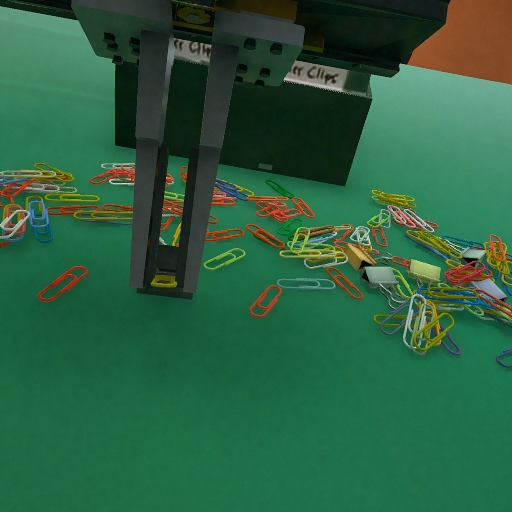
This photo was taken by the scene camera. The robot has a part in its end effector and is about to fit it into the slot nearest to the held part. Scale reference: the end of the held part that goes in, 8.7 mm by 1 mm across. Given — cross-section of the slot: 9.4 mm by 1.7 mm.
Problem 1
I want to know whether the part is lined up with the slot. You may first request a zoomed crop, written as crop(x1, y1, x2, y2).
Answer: crop(120, 250, 220, 350)
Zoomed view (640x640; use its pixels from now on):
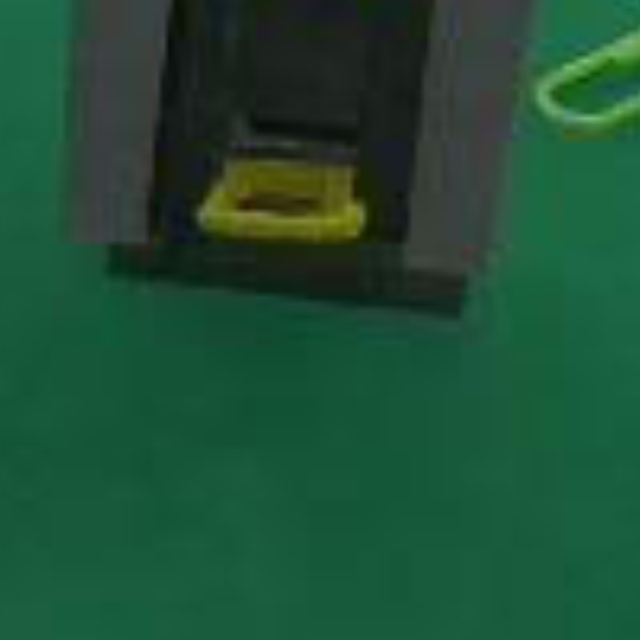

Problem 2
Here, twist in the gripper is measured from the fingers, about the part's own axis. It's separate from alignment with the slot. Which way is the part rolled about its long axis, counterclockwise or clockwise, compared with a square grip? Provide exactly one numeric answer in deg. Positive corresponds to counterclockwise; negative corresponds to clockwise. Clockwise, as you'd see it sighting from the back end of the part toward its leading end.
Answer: +2

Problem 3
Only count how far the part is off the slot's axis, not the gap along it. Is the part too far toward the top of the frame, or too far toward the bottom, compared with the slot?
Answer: Too far toward the bottom

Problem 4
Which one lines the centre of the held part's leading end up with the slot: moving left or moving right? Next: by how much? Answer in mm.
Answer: Right, 0.8 mm

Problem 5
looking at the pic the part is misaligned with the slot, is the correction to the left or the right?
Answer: to the right

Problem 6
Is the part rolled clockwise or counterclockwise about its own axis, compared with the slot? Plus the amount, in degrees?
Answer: Counterclockwise, 3°
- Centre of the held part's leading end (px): (300,172)
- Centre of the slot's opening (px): (315,137)
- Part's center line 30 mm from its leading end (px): (268,221)
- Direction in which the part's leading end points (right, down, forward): [-0.14, -0.03, 0.99]
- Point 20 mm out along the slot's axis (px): (299,155)

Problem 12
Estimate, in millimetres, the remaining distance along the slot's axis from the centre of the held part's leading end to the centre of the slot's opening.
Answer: Hard to tell when looking along the axis: about 0 to 5 mm. A look from the side would help.
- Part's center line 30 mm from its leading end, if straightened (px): (271,209)
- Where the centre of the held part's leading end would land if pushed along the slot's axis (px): (301,170)
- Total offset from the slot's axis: 2.0 mm
